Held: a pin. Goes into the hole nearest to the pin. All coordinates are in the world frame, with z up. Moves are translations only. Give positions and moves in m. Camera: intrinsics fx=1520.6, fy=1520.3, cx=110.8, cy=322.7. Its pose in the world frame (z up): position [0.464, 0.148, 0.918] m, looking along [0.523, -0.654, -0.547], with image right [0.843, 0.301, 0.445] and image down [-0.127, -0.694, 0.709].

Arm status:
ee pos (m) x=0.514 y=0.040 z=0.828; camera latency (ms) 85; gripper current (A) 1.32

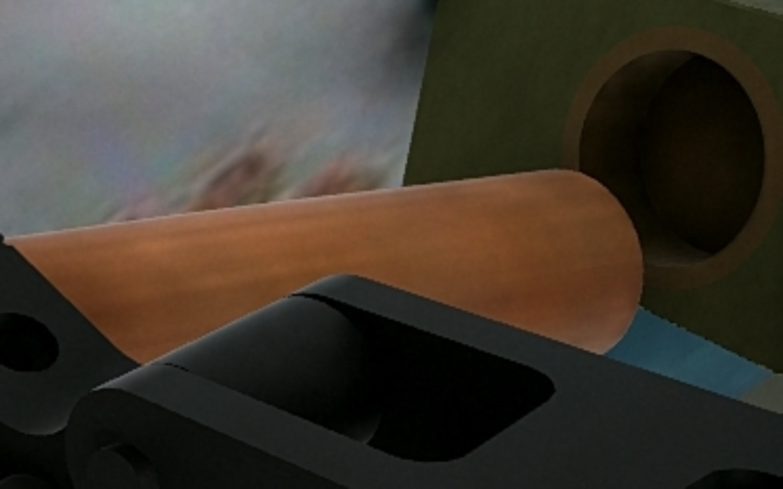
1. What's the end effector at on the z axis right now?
0.828 m
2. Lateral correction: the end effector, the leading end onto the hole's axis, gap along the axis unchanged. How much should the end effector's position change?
x=0.000 y=0.012 z=-0.006
